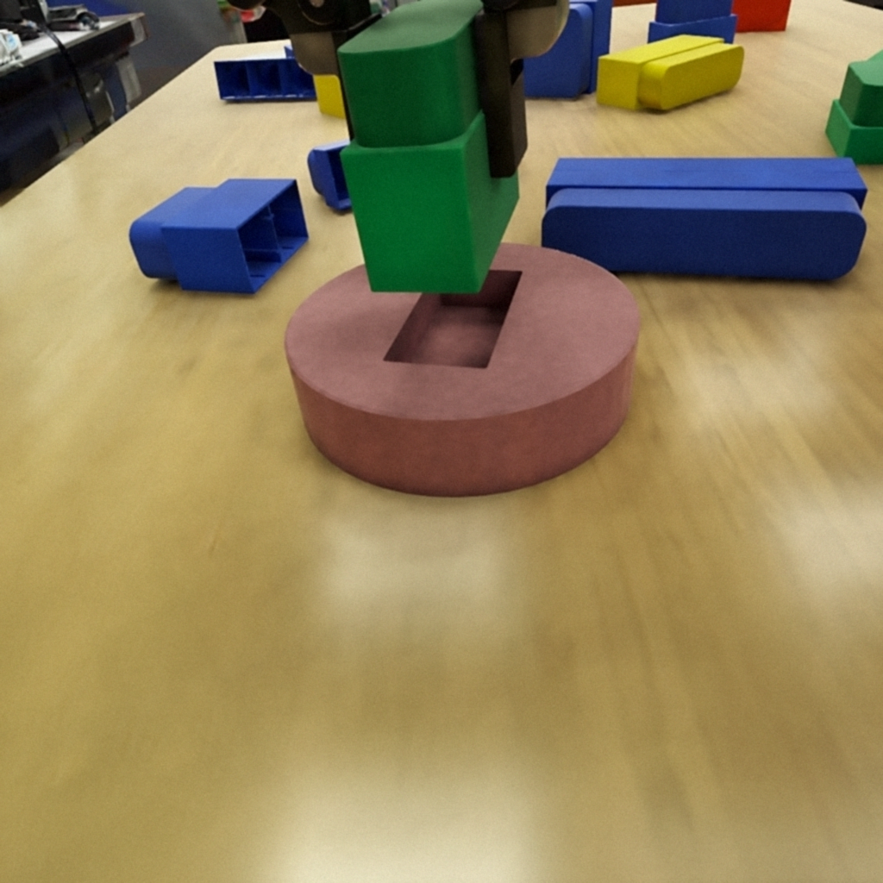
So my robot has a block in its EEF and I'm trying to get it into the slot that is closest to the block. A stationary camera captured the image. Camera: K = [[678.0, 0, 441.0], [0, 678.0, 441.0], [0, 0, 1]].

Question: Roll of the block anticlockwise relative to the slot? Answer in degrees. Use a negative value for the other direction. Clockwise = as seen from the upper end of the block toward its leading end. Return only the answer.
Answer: 0
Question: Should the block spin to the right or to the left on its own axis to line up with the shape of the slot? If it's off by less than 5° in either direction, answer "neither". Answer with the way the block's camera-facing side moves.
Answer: neither
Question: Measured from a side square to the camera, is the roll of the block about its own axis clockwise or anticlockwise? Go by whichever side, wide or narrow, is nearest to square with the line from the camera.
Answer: Clockwise
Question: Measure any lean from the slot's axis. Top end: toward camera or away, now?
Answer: toward
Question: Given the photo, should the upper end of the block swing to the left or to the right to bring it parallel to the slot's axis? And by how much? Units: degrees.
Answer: Right, 3°
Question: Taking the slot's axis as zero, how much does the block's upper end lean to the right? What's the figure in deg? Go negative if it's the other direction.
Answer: -3
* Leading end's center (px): [451, 240]
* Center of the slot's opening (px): [458, 312]
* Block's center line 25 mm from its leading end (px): [440, 156]
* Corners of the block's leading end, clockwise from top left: [430, 199], [520, 197], [479, 293], [369, 292]
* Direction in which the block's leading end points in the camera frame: [0.14, 0.75, 0.65]
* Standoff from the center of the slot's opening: 24.2 mm
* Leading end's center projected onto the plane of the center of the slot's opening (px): [457, 312]
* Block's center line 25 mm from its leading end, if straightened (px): [445, 154]
